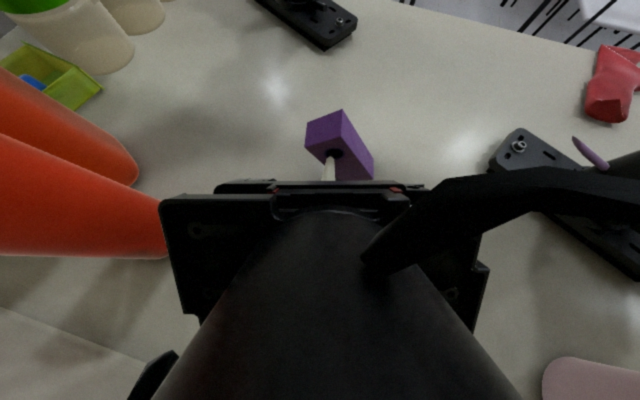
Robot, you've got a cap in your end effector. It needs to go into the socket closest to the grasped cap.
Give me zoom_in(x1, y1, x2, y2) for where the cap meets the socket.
zoom_in(270, 110, 370, 210)
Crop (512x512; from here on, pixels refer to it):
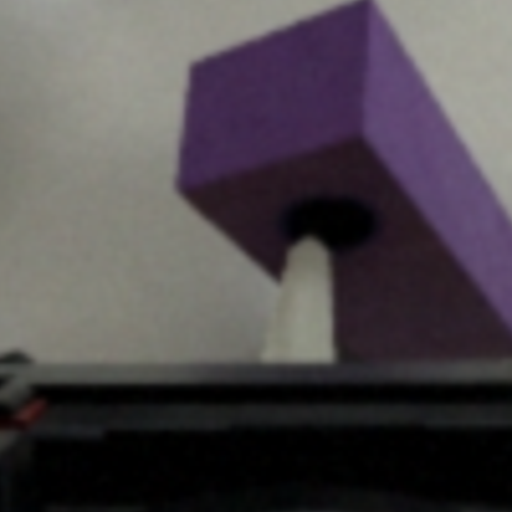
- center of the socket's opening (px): (329, 224)
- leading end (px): (310, 241)
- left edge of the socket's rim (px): (284, 222)
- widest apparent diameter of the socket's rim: 91 px
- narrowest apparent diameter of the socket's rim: 50 px
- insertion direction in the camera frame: [0.08, -0.94, 0.32]
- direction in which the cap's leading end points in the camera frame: [0.10, -0.98, 0.19]
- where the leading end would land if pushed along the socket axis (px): (311, 223)
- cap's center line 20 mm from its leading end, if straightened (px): (302, 351)
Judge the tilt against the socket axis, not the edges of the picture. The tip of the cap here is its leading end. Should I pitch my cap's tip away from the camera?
Yes.
